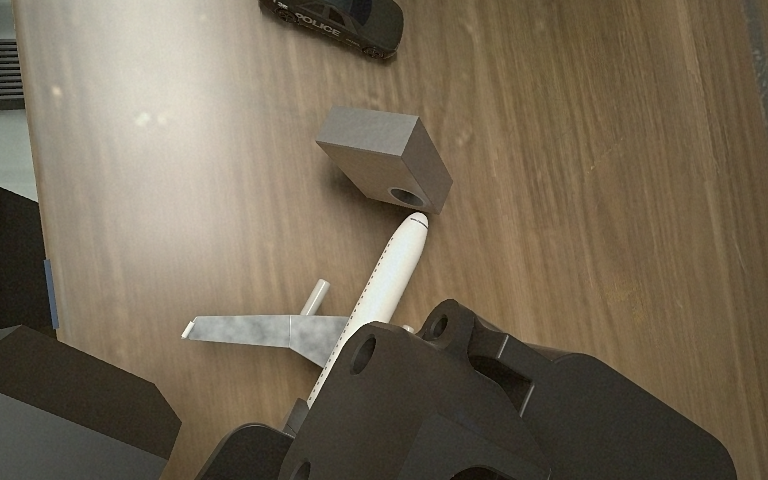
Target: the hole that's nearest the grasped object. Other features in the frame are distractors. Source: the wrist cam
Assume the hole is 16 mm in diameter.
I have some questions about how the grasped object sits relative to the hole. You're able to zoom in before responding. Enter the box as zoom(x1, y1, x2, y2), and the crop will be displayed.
zoom(350, 170, 510, 330)
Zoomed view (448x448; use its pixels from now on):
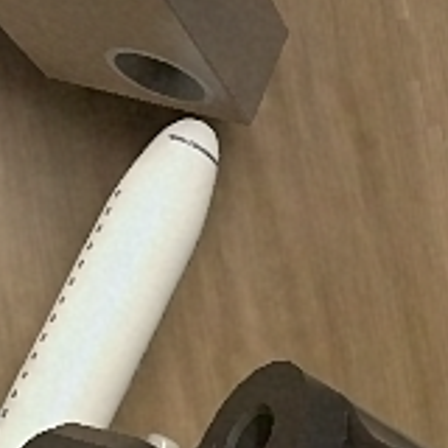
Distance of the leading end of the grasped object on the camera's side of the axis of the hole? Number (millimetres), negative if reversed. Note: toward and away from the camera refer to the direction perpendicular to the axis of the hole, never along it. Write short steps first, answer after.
Leading end at (202, 121), hole at (159, 77)
Gap along the axis ≈ 3.6 mm
Pushed straight in, it lands at (210, 102)
Its miss has a component of 3.2 px further from the camera
Scale that way ≈ 1.95 px/mm
Offset = 3.2 / 1.95 = 1.6 mm
=> -1.6
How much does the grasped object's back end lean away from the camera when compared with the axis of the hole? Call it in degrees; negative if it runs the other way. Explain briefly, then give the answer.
If it were straight, the grasped object would be seen about 73° from end-on
It's seen about 68° from end-on
Its back end leans 73 - 68 = 5° nearer to the camera, so its leading end points further from the camera
=> -5
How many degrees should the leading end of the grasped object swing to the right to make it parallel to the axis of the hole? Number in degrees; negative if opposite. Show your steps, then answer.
Leading end at (202, 121)
50 mm back along its center line: (66, 399)
If it were straight, that would be at (82, 409)
The difference has a component of 18.3 px to the left
At about 6.57 px/mm, that's 18.3 / 6.57 = 2.8 mm
Its back end leans asin(2.8 / 50) = 3° that way, so its leading end points to the right
=> -3
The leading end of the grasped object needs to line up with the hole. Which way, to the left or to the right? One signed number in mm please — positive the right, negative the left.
-9.2
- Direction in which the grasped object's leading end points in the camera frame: [0.43, -0.85, 0.29]
